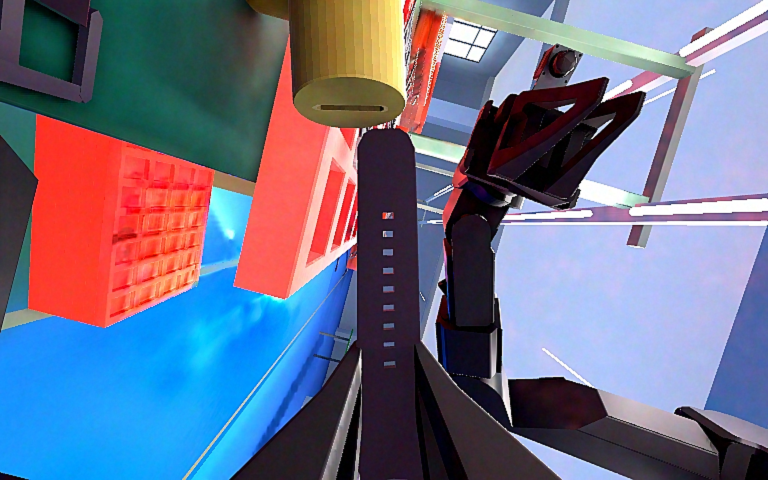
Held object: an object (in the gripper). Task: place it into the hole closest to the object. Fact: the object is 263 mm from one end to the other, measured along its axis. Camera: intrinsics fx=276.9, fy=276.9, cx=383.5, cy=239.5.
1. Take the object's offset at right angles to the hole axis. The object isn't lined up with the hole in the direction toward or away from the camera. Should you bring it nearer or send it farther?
Nearer

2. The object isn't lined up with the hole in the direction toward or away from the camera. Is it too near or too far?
Too far

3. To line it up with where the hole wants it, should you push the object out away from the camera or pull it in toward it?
Pull in

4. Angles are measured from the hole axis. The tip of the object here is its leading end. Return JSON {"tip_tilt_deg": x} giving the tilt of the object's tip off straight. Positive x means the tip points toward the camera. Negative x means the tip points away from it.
{"tip_tilt_deg": -2}

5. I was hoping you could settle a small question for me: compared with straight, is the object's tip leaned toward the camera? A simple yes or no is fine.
No

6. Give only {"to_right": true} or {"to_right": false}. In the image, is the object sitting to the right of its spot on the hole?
{"to_right": true}

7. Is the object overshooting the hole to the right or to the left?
right
